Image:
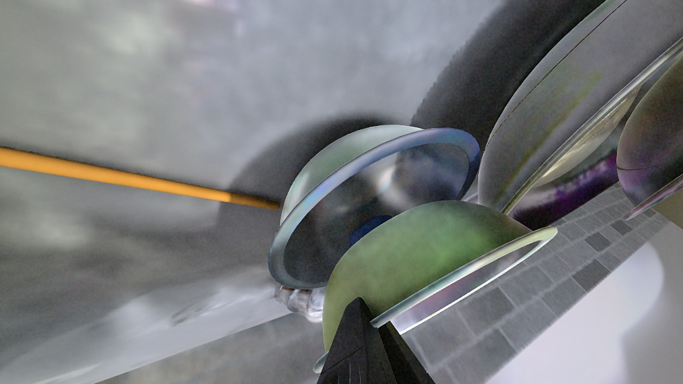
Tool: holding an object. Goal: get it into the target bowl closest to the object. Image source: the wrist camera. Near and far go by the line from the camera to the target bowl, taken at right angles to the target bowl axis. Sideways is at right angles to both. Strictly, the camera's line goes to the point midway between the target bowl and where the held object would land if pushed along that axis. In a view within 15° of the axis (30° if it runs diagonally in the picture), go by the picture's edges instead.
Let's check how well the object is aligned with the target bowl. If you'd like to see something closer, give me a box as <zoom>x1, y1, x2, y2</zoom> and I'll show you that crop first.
<zoom>180, 64, 500, 384</zoom>
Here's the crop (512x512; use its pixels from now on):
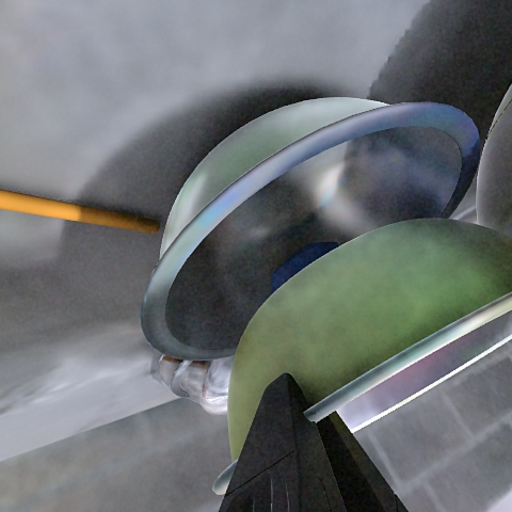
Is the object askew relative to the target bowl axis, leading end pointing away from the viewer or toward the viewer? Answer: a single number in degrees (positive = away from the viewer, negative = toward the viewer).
-1
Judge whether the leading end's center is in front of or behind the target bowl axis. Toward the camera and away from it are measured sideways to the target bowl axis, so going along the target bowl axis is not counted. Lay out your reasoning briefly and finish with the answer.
Leading end at [343, 288], target bowl at [323, 259]
Gap along the axis ≈ 12.2 mm
Pushed straight in, it lands at [329, 267]
Its miss has a component of 9.8 px away from the viewer
Scale that way ≈ 0.8 px/mm
Offset = 9.8 / 0.8 = 12.2 mm
Answer: behind
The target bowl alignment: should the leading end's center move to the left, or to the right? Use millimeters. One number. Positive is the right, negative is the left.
-0.3
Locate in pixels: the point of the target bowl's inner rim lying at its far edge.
[351, 300]
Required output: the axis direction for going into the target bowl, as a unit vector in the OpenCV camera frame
[-0.44, -0.71, 0.54]
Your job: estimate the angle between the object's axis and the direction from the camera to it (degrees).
73°
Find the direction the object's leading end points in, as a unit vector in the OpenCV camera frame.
[-0.43, -0.74, 0.52]
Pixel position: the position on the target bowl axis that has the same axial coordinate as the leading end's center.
[338, 281]
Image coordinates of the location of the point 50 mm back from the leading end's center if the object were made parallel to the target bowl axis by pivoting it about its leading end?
[410, 387]
